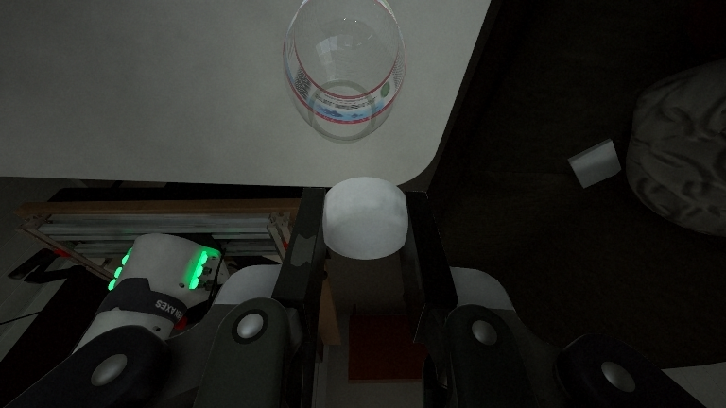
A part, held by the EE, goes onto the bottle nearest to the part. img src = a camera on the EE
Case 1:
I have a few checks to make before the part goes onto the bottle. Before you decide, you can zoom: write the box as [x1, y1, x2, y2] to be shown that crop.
[190, 80, 390, 280]
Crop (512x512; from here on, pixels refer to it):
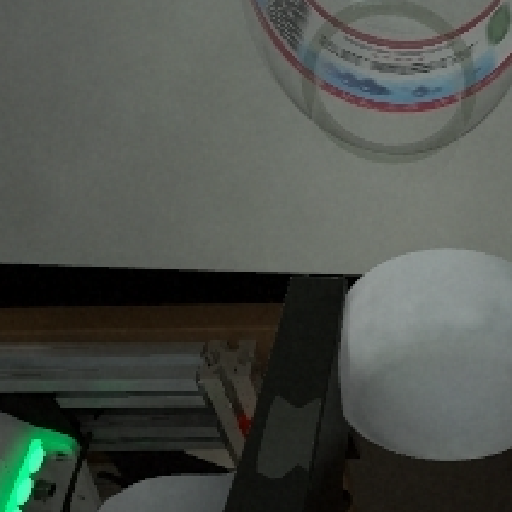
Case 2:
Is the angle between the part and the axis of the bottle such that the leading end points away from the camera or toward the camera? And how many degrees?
Away, 3.2 degrees
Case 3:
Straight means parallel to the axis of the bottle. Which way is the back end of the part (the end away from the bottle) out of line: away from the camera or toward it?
Toward it
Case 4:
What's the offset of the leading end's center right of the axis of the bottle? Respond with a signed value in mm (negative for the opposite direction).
8.7
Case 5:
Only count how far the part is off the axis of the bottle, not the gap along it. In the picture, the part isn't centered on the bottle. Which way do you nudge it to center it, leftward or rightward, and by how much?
Leftward, 8.7 mm
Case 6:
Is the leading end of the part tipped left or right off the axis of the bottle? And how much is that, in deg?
Right, 1.8 degrees
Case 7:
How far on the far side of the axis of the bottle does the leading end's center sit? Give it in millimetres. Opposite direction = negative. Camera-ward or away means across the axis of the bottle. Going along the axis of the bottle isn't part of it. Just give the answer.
10.7
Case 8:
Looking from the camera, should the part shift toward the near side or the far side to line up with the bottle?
Near side
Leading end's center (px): [447, 329]
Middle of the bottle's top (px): [387, 127]
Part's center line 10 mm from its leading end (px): [447, 390]
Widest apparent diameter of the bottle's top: 152 px
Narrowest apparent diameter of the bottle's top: 132 px
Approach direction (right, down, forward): [-0.02, -0.76, 0.65]
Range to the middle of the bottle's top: 9.8 cm
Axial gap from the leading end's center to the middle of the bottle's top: 29.9 mm
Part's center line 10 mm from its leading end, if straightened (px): [449, 393]
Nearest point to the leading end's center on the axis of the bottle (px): [378, 270]
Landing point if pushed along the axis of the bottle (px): [442, 187]
